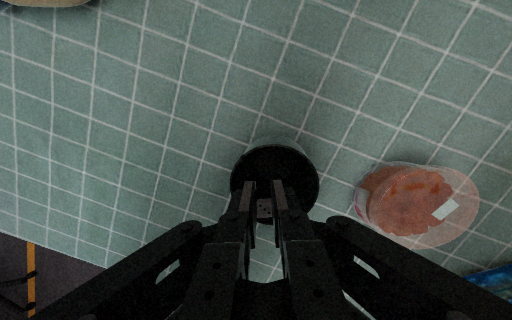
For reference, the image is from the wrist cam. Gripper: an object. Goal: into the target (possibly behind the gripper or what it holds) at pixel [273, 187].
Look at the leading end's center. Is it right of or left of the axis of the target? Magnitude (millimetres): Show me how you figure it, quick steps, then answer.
Leading end at (264, 206), target at (273, 187)
Gap along the axis ≈ 33.7 mm
Pushed straight in, it lands at (266, 185)
Its miss has a component of 6.7 px left
Scale that way ≈ 1.17 px/mm
Offset = 6.7 / 1.17 = 5.7 mm
Final answer: left, 5.7 mm

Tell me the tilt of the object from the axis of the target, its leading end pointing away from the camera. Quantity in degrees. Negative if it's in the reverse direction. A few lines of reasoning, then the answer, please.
If it were straight, the object would be seen about 31° from end-on
It's seen about 8° from end-on
Its tail end leans 31 - 8 = 23° towards the camera, so its leading end points away from the camera
Final answer: 23

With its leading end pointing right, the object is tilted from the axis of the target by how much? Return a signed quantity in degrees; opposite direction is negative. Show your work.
Leading end at (264, 206)
10 mm back along its center line: (264, 208)
If it were straight, that would be at (263, 214)
The difference has a component of 0.5 px right
At about 1.54 px/mm, that's 0.5 / 1.54 = 0.3 mm
Its tail end leans asin(0.3 / 10) = 2° that way, so its leading end points left
Final answer: -2
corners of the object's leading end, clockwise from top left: (255, 199), (271, 197), (273, 214), (257, 215)
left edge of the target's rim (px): (231, 183)
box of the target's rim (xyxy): [231, 146, 317, 223]
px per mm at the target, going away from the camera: 1.1
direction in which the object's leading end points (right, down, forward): [0.04, 0.09, 0.99]
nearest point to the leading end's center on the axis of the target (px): (272, 208)
